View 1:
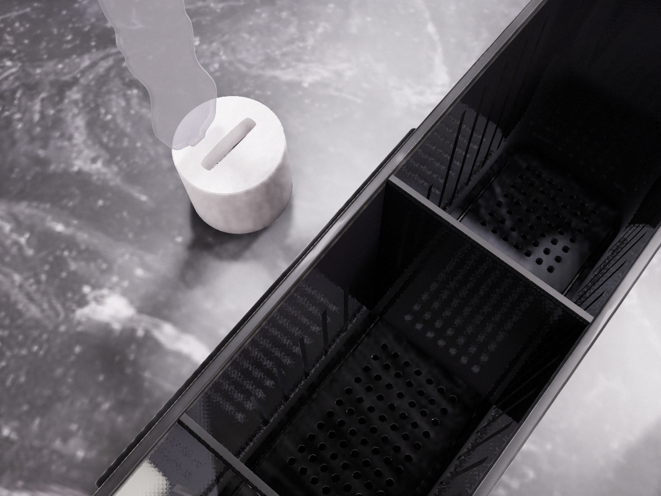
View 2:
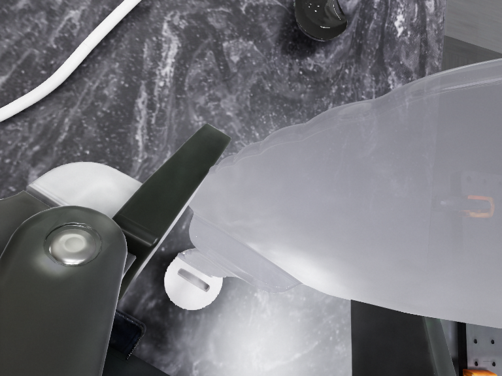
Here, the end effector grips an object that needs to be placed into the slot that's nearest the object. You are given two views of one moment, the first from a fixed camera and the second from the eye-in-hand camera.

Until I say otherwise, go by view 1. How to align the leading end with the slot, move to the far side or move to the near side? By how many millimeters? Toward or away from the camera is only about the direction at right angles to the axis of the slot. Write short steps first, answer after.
Leading end at x=197, y=142, slot at x=228, y=143
Gap along the axis ≈ 1.2 mm
Pushed straight in, it lands at x=198, y=143
Its miss has a component of 8.7 px to the far side
Scale that way ≈ 2.35 px/mm
Offset = 8.7 / 2.35 = 3.7 mm
Final answer: near side, 3.7 mm
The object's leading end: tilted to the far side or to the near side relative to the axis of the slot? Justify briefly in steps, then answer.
If it were straight, the object would be seen about 33° from end-on
It's seen about 44° from end-on
Its rear end leans 44 - 33 = 11° to the far side, so its leading end points to the near side
Final answer: near side
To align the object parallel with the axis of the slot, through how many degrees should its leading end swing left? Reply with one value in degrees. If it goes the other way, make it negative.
1
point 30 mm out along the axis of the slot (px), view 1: x=213, y=95
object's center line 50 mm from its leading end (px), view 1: x=154, y=34
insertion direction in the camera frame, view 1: [0.03, 0.39, 0.92]
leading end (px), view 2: x=192, y=264
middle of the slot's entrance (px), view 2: x=193, y=279
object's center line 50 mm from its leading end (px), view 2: x=206, y=262
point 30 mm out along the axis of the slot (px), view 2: x=193, y=287
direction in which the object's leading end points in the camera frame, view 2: [-0.34, 0.26, 0.91]
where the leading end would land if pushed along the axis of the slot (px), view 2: x=192, y=264
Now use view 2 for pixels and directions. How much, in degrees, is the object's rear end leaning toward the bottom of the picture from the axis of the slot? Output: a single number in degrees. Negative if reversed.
-6
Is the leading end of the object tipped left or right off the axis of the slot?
left
